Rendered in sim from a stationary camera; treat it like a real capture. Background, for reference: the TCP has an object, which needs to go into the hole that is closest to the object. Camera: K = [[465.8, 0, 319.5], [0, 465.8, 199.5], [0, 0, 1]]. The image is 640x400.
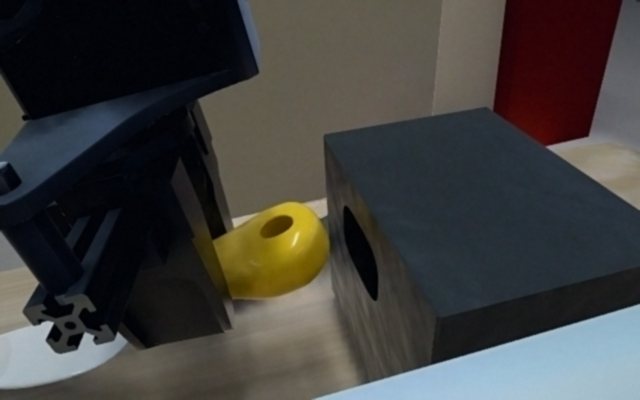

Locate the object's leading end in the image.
[325, 230]
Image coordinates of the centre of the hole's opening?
[359, 251]
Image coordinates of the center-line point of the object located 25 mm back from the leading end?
[244, 262]
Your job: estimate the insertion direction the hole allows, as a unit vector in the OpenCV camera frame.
[0.96, -0.19, 0.19]
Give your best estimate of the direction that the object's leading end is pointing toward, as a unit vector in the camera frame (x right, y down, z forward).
[0.92, -0.37, -0.13]
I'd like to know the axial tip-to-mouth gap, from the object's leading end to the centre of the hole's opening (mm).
7.4
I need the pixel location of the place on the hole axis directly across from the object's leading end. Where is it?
[333, 257]
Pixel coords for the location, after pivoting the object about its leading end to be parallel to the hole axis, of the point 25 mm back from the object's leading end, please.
[235, 248]
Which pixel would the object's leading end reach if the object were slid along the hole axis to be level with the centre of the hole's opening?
[350, 224]
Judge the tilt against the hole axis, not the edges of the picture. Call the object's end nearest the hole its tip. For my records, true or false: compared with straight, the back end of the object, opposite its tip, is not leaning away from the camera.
False
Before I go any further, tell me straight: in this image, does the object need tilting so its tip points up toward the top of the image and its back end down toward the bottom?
No
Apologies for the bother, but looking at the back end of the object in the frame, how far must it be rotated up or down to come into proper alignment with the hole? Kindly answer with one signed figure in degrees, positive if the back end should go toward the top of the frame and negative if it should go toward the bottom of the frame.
+9°
